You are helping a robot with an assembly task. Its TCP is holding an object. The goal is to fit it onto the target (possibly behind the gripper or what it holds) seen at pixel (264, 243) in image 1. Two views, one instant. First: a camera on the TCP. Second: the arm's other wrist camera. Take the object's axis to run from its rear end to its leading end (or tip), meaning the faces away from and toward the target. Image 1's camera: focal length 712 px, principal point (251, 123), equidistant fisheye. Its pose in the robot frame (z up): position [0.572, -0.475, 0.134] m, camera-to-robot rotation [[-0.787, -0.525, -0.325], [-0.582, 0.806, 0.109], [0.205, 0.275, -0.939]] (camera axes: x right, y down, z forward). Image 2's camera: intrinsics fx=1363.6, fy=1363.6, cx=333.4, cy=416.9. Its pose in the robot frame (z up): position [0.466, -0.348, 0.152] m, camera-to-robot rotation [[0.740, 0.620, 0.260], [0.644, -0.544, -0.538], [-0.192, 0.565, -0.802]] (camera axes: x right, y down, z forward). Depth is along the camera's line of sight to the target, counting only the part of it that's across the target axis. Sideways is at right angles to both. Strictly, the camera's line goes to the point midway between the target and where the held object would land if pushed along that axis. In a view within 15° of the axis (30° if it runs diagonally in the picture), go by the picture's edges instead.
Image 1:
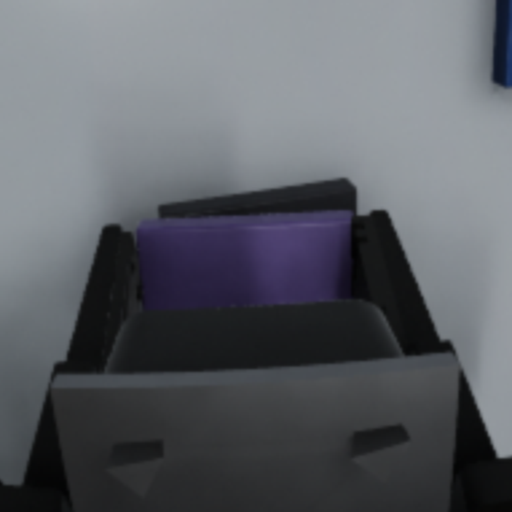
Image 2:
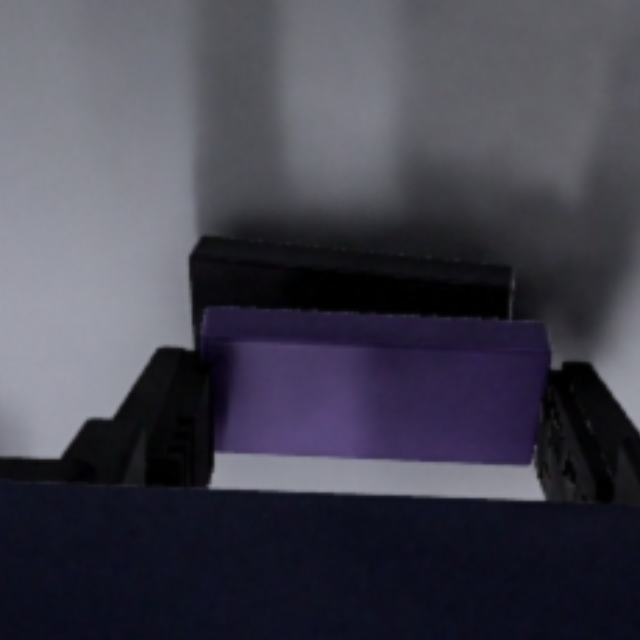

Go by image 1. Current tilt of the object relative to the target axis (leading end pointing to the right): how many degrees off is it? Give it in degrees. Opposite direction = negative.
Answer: 7
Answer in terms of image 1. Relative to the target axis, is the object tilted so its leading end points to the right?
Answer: Yes
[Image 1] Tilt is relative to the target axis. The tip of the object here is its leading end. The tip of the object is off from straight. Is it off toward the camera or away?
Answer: away
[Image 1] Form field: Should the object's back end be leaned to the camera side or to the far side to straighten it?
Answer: The back end should be leaned 9° to the far side.
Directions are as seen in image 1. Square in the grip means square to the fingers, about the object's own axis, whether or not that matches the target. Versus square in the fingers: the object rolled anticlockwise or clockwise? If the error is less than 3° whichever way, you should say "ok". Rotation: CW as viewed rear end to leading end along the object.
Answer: ok
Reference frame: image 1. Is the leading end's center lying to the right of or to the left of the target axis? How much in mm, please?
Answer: 4.6 mm left
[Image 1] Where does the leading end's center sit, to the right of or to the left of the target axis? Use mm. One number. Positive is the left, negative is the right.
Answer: 4.6
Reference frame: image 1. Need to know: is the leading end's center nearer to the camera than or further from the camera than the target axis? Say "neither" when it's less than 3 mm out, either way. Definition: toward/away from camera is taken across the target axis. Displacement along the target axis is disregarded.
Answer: neither
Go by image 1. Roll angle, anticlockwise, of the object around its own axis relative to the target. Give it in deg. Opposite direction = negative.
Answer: -3
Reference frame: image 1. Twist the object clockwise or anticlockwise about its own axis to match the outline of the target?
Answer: Anticlockwise
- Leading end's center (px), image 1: (247, 259)
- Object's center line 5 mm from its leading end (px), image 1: (248, 268)
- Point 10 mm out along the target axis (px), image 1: (274, 264)
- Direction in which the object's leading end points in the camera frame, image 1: [-0.03, -0.19, 0.98]
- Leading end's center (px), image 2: (372, 371)
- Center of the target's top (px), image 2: (344, 335)
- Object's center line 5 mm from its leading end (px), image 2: (372, 396)
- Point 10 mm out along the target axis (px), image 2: (330, 376)
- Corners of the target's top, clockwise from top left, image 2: (184, 253), (513, 286), (501, 415), (192, 380)
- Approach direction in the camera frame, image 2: [0.19, -0.57, 0.80]
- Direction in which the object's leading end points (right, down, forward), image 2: [0.02, -0.66, 0.75]
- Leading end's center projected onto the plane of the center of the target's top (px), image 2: (381, 343)
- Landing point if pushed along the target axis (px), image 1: (241, 244)
